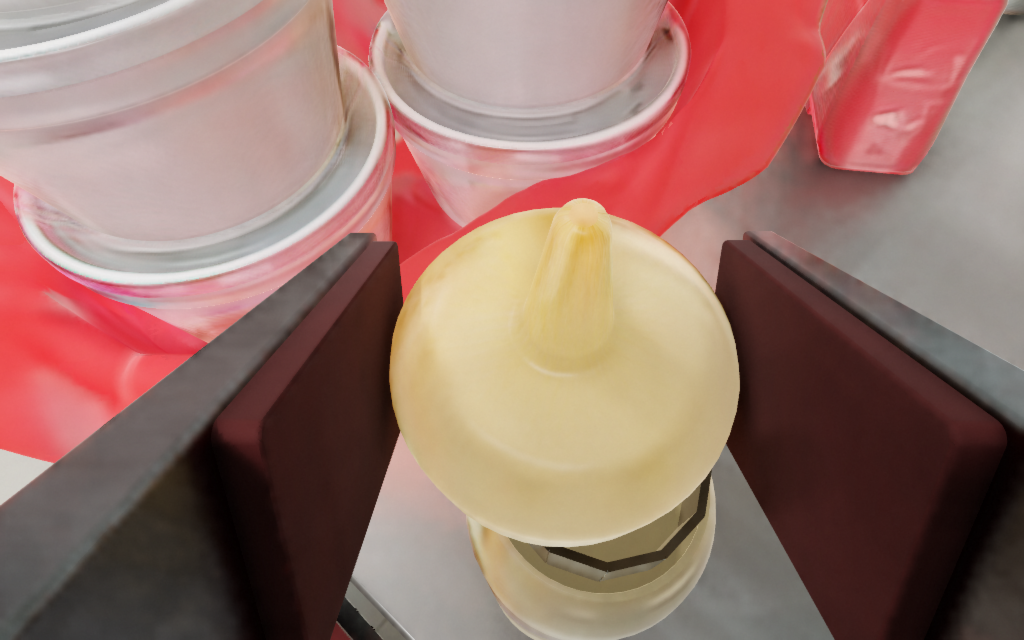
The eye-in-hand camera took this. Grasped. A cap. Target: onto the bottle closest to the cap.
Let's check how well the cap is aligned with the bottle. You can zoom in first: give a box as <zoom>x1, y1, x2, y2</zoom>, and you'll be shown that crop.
<zoom>290, 10, 920, 640</zoom>
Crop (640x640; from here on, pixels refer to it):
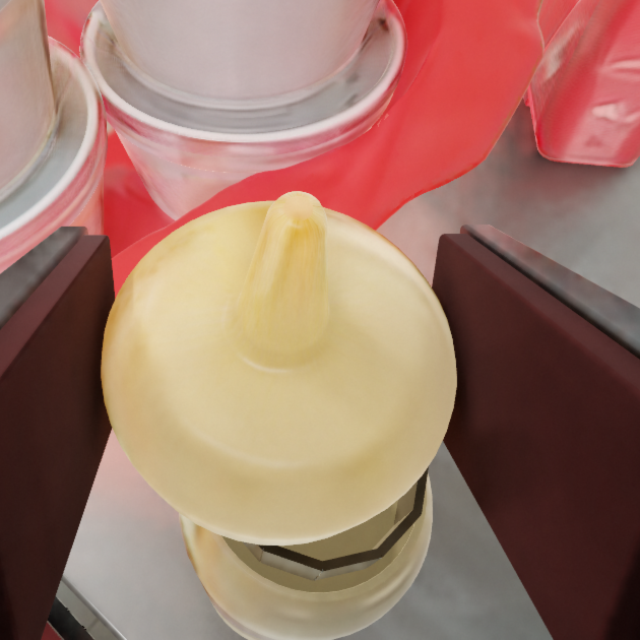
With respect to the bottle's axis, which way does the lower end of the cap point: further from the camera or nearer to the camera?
further
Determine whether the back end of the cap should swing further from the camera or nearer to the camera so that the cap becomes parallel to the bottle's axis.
further
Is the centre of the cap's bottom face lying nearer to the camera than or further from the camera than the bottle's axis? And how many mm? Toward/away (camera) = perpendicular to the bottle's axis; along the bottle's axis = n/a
further, 1 mm
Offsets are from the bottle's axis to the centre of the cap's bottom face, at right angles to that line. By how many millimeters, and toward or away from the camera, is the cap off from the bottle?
1 mm away from the camera.
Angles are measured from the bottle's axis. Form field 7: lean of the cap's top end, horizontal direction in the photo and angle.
Right, 2°
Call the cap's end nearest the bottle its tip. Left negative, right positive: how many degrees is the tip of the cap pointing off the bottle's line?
-2°
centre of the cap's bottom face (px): (271, 381)
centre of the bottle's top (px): (319, 452)
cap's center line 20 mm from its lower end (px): (280, 324)
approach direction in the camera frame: [0.03, 0.52, 0.86]
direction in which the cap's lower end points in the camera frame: [0.03, 0.41, 0.91]
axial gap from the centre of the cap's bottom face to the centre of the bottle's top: 22 mm
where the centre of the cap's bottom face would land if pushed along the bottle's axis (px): (265, 434)
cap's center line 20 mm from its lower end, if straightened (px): (279, 305)
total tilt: 7°
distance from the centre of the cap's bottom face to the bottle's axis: 9 mm
